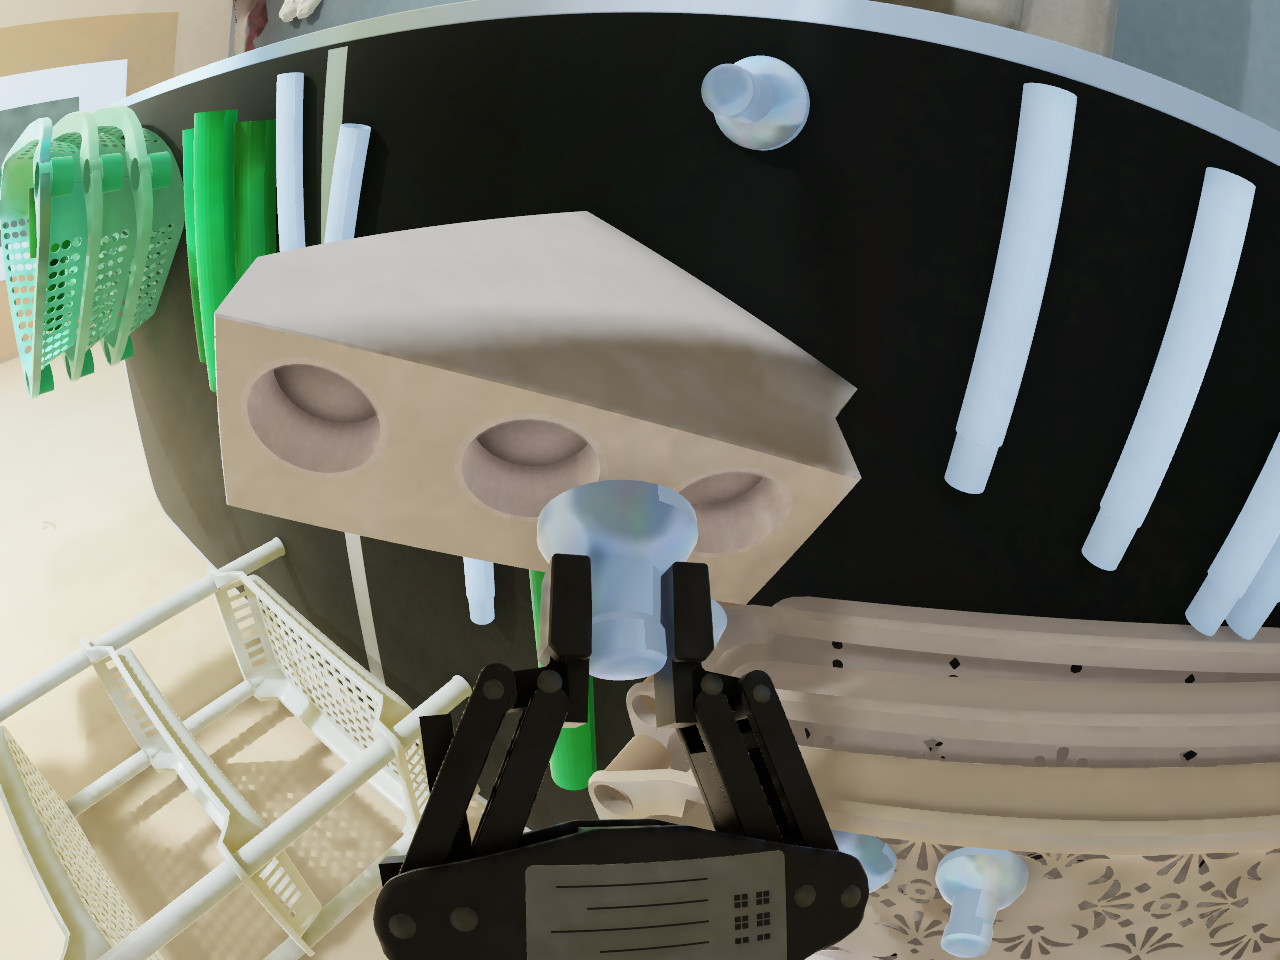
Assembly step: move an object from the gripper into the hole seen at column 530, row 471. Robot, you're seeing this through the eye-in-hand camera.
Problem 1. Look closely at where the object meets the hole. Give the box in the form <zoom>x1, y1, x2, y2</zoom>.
<zoom>440, 320, 900, 780</zoom>
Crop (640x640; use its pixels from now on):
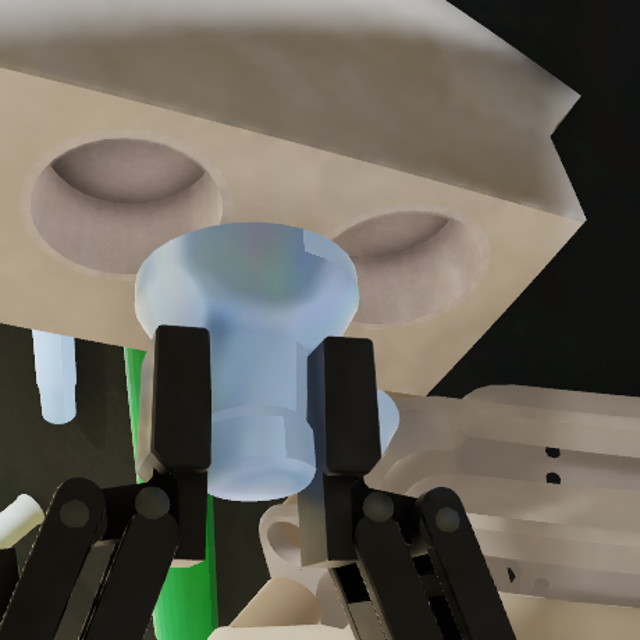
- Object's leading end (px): (246, 287)
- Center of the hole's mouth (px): (125, 211)
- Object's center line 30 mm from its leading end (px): (254, 465)
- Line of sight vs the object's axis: 58.1°
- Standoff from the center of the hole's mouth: 25.9 mm
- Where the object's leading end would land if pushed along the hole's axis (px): (237, 175)
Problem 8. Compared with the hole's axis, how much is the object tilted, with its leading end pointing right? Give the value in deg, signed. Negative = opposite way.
1.1
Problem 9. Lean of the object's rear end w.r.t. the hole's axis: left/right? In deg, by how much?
Left, 1.1°
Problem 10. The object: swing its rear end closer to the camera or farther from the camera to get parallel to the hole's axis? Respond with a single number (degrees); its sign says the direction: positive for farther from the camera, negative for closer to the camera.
-7.5
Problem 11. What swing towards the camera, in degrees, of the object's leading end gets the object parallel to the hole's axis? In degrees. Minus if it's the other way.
-7.5
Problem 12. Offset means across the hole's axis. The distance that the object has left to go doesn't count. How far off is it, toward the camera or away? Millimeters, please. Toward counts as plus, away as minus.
+8.8 mm
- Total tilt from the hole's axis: 7.5°
